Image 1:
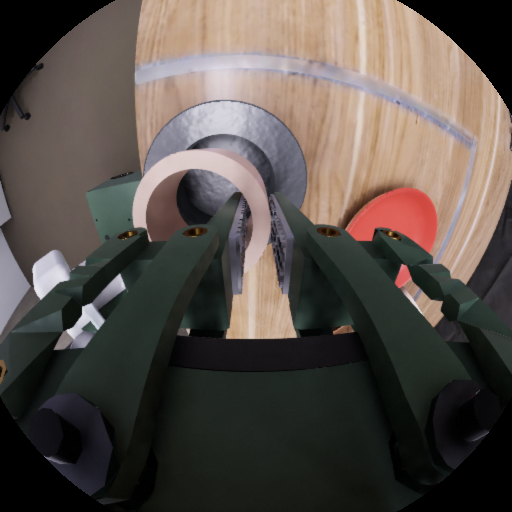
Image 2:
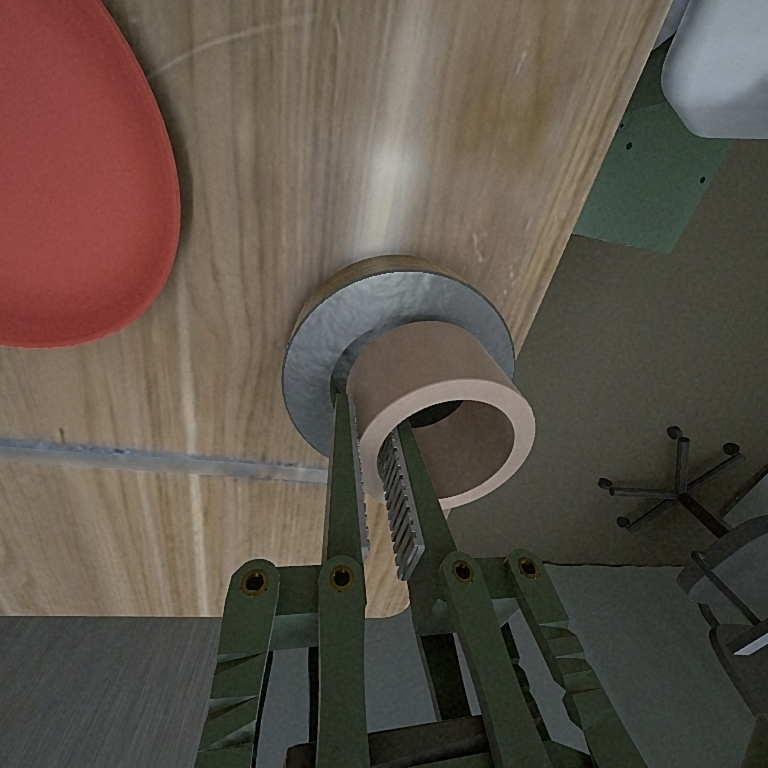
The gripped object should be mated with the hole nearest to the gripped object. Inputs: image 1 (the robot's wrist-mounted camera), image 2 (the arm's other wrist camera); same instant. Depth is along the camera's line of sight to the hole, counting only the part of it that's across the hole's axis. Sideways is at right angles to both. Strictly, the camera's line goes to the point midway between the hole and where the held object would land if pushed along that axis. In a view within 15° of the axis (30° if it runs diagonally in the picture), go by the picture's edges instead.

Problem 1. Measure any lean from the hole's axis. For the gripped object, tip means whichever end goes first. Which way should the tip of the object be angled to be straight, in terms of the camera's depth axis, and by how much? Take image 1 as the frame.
Toward the camera, 3°

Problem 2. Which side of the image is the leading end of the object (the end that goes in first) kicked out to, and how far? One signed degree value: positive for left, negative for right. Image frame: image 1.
-5°

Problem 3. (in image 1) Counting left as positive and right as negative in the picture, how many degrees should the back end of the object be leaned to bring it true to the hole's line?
-5°

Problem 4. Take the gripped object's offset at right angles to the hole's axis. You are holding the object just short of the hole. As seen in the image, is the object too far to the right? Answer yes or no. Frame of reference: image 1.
No

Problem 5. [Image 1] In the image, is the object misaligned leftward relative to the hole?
Yes

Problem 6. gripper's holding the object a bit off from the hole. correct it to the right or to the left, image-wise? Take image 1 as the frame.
to the right

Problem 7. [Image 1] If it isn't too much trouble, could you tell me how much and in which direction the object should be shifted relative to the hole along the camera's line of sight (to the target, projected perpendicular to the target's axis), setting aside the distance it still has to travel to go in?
10.0 mm toward the camera

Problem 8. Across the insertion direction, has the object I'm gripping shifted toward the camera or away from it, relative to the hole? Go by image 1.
It has shifted away from the camera.
